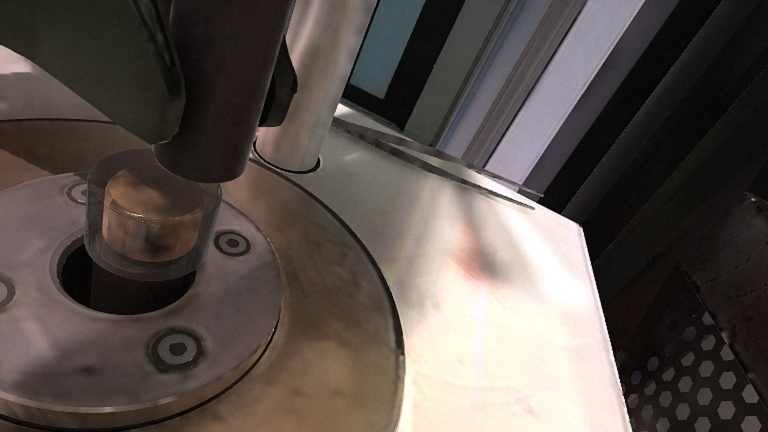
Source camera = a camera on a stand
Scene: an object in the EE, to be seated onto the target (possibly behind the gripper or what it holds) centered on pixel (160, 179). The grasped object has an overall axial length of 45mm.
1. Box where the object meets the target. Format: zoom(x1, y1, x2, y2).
zoom(50, 0, 440, 390)
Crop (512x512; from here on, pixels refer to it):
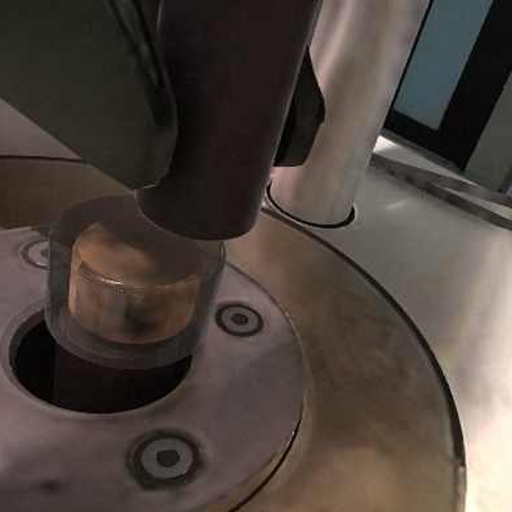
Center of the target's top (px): x=144, y=235
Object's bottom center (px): x=197, y=207
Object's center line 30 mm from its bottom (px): x=238, y=15
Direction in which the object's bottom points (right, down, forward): [-0.39, 0.75, 0.54]
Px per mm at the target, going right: 7.3
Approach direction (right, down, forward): [-0.38, 0.75, 0.54]
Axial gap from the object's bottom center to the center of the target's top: 5.8 mm
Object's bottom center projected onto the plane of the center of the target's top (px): x=191, y=237
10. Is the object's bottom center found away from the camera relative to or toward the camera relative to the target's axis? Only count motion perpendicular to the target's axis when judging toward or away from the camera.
Away
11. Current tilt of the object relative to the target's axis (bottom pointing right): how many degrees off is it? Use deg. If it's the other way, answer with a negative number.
-0.2
